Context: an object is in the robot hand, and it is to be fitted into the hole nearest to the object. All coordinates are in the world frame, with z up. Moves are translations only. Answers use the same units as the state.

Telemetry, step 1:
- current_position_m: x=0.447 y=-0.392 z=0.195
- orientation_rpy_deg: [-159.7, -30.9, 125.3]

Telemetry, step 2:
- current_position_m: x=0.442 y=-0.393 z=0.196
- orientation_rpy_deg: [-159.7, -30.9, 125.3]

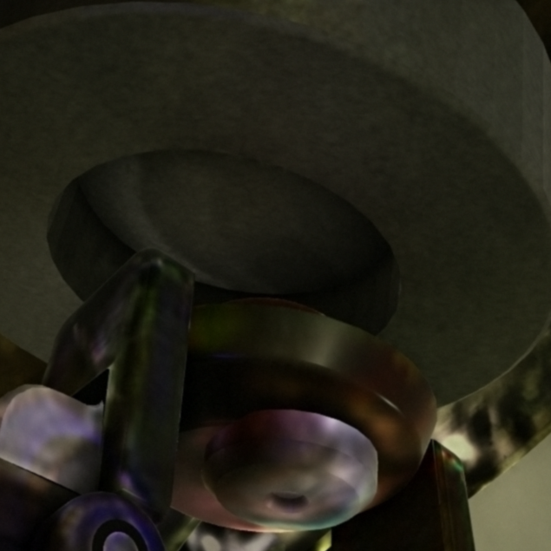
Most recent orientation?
[-159.7, -30.9, 125.3]
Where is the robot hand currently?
x=0.442 y=-0.393 z=0.196
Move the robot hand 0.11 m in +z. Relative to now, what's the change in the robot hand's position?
x=0.000 y=0.000 z=0.110
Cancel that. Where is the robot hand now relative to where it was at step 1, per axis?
x=-0.005 y=-0.001 z=0.001
